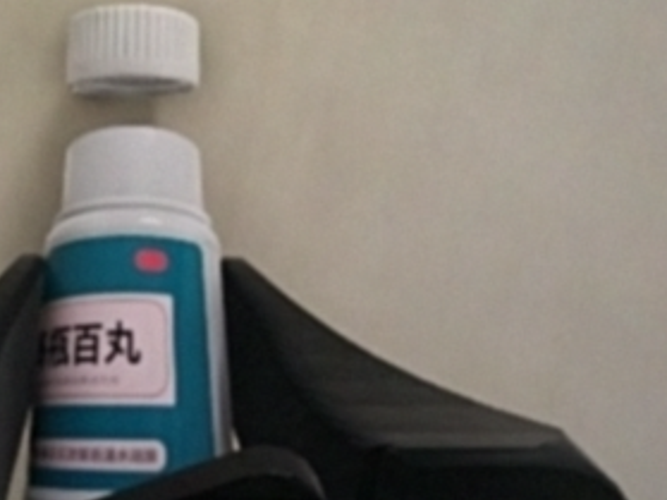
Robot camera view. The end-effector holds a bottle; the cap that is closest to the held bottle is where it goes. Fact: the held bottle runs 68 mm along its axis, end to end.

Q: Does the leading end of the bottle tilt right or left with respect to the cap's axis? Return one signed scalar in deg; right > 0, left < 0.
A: 0
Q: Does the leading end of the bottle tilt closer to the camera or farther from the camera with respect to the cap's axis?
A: Farther
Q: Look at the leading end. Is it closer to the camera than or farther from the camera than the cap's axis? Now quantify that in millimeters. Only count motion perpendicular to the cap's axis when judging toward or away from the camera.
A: Hard to tell from this view: probably between 22 mm closer and 5 mm closer. A closer look or another angle would help.
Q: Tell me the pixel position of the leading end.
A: (132, 157)
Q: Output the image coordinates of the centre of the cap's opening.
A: (132, 87)
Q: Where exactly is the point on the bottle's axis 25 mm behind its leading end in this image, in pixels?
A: (132, 268)
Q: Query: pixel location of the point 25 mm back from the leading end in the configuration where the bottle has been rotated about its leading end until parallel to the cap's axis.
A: (131, 270)
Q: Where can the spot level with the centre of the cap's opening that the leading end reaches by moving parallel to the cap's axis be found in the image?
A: (134, 74)
